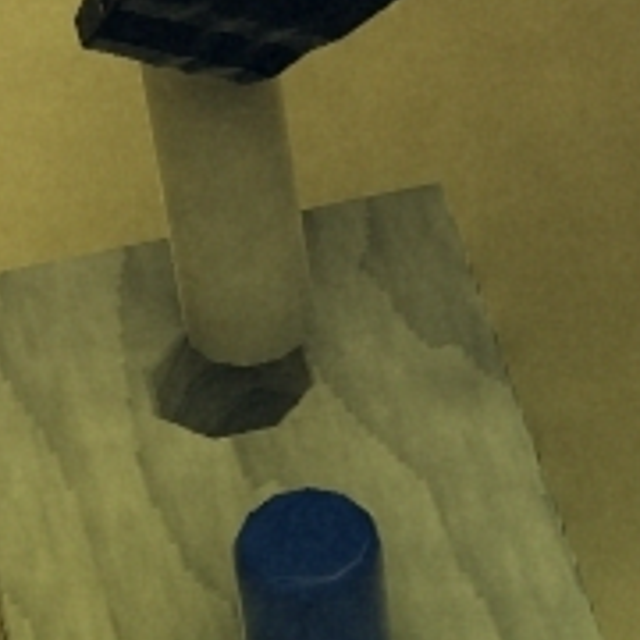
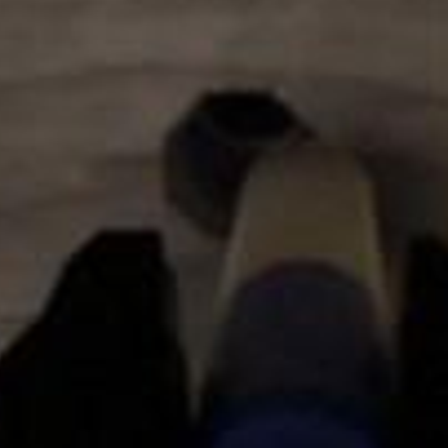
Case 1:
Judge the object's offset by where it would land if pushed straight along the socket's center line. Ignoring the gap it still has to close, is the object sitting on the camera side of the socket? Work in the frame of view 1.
No

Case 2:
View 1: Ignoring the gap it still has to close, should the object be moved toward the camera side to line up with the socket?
Yes

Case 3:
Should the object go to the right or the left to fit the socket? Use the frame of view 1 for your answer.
It should go to the left.

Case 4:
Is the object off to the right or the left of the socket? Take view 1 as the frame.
It's off to the right.

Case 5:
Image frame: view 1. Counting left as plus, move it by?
2 mm
